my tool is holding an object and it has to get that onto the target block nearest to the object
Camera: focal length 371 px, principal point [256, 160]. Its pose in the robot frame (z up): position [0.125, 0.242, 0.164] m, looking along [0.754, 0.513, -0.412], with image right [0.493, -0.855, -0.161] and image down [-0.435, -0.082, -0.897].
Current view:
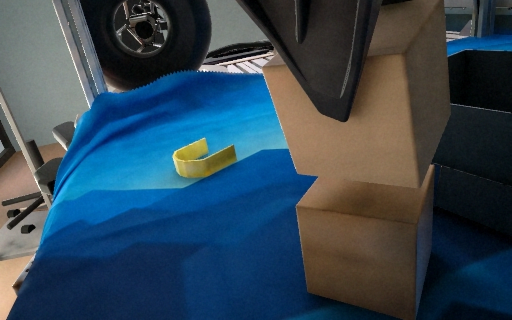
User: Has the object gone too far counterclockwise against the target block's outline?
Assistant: No
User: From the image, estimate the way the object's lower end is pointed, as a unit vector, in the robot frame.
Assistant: [0.20, -0.08, -0.98]
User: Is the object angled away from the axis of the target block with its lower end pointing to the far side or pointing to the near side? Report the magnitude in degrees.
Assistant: far side, 10°
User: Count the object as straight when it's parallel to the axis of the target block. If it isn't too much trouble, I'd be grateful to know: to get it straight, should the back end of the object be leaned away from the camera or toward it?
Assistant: Away
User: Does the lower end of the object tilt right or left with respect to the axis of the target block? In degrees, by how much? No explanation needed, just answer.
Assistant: right, 7°
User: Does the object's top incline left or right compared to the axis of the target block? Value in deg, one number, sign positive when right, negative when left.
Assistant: -7
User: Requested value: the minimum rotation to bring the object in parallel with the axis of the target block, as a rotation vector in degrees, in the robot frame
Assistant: [4, 12, 0]
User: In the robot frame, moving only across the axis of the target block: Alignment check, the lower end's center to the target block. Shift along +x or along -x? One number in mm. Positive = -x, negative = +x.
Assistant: 1.5
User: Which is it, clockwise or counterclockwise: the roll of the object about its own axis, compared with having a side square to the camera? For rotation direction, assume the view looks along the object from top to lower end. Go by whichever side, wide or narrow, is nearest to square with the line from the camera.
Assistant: clockwise
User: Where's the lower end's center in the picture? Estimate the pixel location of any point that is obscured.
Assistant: [373, 144]
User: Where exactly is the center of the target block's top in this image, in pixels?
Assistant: [367, 184]
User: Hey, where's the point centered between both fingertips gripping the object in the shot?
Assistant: [356, 83]
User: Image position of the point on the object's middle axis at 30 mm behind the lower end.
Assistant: [363, 92]
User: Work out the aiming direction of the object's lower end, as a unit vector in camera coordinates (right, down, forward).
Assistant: [0.32, 0.79, 0.51]
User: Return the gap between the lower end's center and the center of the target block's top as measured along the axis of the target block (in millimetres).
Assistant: 22.9 mm
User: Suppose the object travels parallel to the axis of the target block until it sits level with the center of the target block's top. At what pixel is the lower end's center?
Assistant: [375, 183]
